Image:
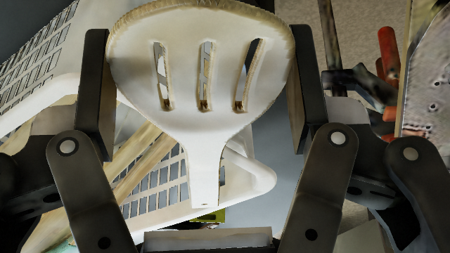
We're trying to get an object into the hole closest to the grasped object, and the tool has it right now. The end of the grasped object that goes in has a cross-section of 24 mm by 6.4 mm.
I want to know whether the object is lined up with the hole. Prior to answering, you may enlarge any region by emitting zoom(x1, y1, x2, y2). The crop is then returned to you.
zoom(150, 153, 250, 253)
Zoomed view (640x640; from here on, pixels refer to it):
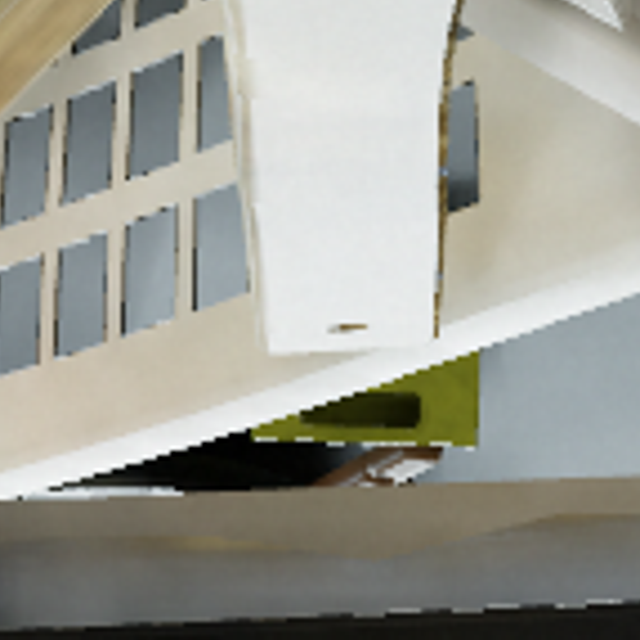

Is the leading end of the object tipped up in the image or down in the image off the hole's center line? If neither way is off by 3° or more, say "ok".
Down

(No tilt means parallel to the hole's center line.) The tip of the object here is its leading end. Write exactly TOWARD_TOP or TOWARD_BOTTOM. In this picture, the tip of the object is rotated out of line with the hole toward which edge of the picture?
TOWARD_BOTTOM

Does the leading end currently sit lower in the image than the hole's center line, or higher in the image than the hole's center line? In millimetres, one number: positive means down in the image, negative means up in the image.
-10.4

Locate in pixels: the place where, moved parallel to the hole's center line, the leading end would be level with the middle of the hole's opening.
(372, 355)

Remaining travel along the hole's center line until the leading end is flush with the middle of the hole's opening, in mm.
Unclear from nearly end-on: about 167 to 232 mm. A look from the side would help.

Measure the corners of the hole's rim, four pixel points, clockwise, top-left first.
(298, 389), (421, 393), (420, 429), (296, 425)

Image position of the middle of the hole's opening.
(359, 409)

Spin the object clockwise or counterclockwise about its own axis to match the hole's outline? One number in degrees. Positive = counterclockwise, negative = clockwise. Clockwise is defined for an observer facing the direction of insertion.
-5

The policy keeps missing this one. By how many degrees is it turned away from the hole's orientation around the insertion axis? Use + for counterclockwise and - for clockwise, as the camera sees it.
5°

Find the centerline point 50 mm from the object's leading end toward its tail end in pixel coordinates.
(349, 253)

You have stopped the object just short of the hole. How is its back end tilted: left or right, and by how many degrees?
Right, 2°

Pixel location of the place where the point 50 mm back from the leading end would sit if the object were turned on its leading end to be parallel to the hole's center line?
(335, 316)

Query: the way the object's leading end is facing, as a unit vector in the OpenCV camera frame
[-0.05, 0.32, 0.95]

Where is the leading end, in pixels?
(346, 327)
